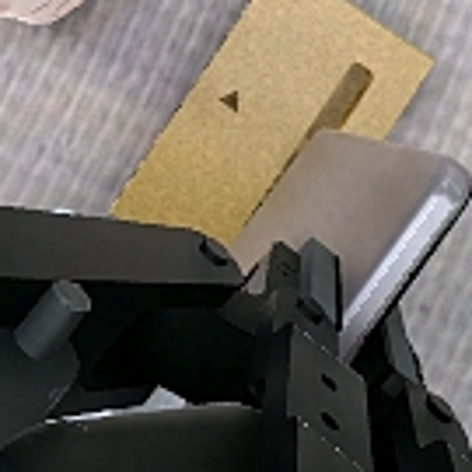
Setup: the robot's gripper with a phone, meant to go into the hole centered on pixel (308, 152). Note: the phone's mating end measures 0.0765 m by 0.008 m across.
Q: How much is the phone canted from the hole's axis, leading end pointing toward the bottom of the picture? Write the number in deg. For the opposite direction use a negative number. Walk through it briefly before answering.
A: Leading end at [263, 218]
50 mm back along its center line: [278, 240]
If it were straight, that would be at [274, 247]
The difference has a component of 7.5 px toward the top of the picture
At about 3.39 px/mm, that's 7.5 / 3.39 = 2.2 mm
Its rear end leans asin(2.2 / 50) = 3° that way, so its leading end points toward the bottom of the picture
So: 3
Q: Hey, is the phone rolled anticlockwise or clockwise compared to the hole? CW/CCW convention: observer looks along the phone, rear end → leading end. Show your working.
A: Across its leading end, its midline runs from [203, 297] to [321, 140]
Matched to the hole, that would run from [208, 301] to [316, 136]
So it's rolled about 4° clockwise
So: Clockwise
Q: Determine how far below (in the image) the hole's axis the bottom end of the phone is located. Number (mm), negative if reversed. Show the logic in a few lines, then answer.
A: Leading end at [263, 218], hole at [308, 152]
Gap along the axis ≈ 27.3 mm
Pushed straight in, it lands at [259, 205]
Its miss has a component of 52.3 px toward the bottom of the picture
Scale that way ≈ 2.63 px/mm
Offset = 52.3 / 2.63 = 19.9 mm
So: 19.9
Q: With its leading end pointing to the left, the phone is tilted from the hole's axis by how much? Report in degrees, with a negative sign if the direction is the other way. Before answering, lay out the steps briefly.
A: Leading end at [263, 218]
50 mm back along its center line: [278, 240]
If it were straight, that would be at [274, 247]
The difference has a component of 4.1 px to the right
At about 3.36 px/mm, that's 4.1 / 3.36 = 1.2 mm
Its rear end leans asin(1.2 / 50) = 1° that way, so its leading end points to the left
So: 1
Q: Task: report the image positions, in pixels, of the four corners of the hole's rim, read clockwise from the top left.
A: [354, 59], [377, 74], [262, 247], [239, 232]
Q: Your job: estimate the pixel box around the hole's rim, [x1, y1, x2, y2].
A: [239, 59, 377, 247]
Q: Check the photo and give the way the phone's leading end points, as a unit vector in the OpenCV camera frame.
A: [-0.08, 0.08, 0.99]
